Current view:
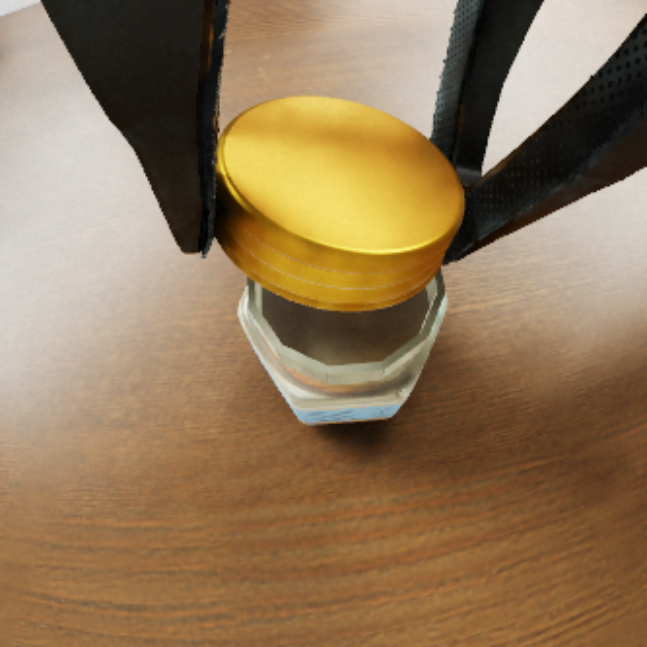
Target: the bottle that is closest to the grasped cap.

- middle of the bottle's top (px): [345, 276]
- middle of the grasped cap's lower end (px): [330, 212]
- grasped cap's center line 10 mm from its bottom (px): [344, 166]
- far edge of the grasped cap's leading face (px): [327, 143]
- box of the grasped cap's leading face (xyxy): [207, 141, 443, 313]
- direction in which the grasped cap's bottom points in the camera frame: [-0.27, 0.69, 0.67]
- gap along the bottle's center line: 7.3 mm
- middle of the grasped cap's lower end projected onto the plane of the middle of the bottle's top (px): [330, 234]
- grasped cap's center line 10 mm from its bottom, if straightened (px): [330, 177]
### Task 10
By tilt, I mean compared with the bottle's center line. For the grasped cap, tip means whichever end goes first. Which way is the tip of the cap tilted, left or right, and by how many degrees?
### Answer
Left, 12 degrees
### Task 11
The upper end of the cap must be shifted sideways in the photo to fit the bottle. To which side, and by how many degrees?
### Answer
Left, 12°
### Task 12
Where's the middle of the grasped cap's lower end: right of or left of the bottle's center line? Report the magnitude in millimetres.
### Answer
left, 2.9 mm
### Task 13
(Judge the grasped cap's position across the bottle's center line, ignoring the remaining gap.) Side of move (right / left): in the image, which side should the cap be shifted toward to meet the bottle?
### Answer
Right
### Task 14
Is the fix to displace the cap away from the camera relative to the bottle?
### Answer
No
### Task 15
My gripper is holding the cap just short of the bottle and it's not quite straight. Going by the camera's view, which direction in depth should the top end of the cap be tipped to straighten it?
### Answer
Toward the camera
